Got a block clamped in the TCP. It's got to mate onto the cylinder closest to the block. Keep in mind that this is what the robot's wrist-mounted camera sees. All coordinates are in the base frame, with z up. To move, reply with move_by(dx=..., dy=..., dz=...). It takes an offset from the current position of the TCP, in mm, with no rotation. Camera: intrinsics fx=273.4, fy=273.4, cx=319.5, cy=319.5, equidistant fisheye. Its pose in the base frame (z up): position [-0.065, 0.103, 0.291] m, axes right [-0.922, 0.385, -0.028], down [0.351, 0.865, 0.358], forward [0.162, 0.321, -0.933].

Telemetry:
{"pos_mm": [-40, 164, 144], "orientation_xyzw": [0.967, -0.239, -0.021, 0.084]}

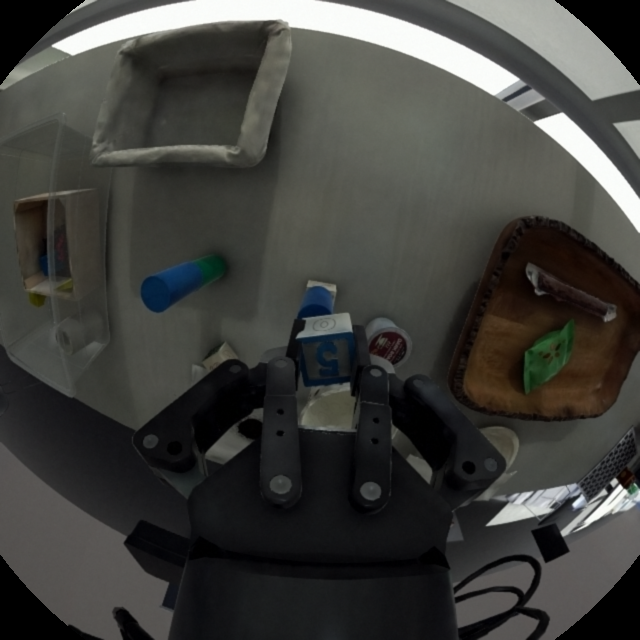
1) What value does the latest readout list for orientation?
[0.967, -0.239, -0.021, 0.084]
